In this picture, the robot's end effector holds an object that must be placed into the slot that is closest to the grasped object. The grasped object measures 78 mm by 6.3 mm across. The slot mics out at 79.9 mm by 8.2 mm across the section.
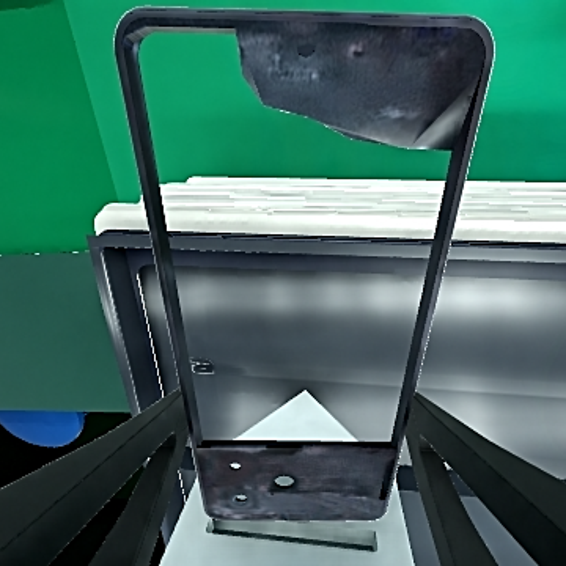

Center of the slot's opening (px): (290, 531)
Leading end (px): (295, 514)
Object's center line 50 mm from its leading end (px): (297, 435)
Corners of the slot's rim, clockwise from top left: (211, 513), (375, 531), (378, 552), (204, 532)
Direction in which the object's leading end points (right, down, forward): [-0.02, 0.91, 0.41]
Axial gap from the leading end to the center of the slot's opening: 0.0168 m
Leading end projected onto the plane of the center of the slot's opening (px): (295, 538)
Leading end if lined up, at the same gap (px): (290, 508)
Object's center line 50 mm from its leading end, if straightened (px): (295, 429)

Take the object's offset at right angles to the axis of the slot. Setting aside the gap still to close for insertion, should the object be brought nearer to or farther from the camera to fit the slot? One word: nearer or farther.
farther

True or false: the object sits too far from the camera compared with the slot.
False

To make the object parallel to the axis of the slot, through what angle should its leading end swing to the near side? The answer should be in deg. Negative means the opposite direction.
+3

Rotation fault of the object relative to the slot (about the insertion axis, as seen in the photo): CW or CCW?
CCW

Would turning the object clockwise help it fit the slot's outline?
Yes.

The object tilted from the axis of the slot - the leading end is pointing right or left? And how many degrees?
Left, 1 degree
